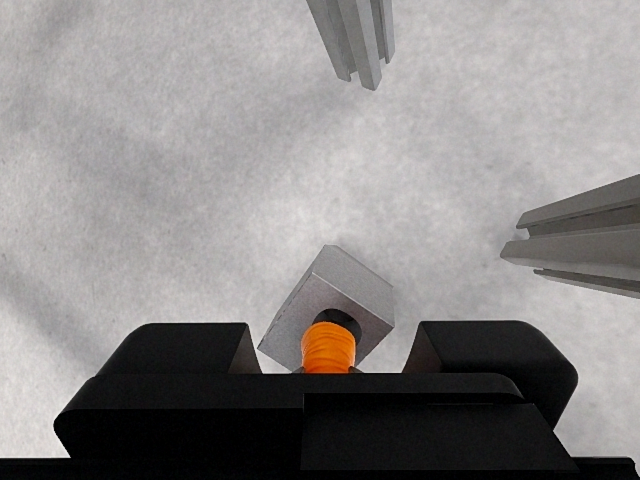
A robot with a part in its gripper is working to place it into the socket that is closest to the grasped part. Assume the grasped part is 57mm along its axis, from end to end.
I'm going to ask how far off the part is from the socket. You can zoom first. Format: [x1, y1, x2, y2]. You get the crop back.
[260, 280, 380, 400]
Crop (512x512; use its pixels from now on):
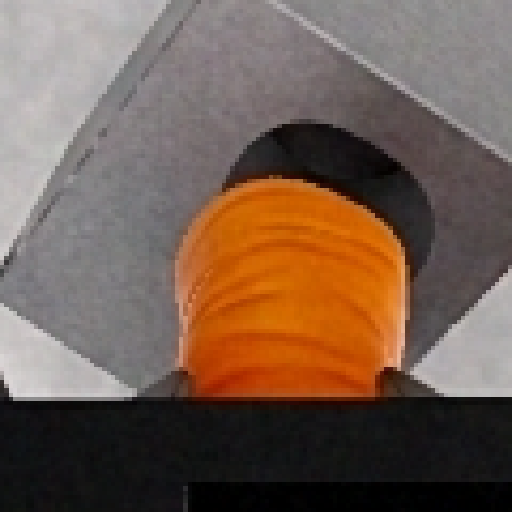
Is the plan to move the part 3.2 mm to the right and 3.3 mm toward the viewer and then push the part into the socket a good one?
Not yet. That move goes the wrong way. Tilt the part's rear end 10° to the left and 4° toward the viewer, pivoting on its leading end. Move the part 3.2 mm to the right and 3.3 mm away from the viewer. Then guide it straight in.
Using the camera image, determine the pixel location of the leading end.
(285, 262)
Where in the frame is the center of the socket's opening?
(319, 220)
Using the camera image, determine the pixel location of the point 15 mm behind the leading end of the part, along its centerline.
(285, 350)
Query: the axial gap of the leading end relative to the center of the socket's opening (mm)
14.9
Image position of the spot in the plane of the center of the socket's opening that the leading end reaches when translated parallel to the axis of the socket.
(302, 196)
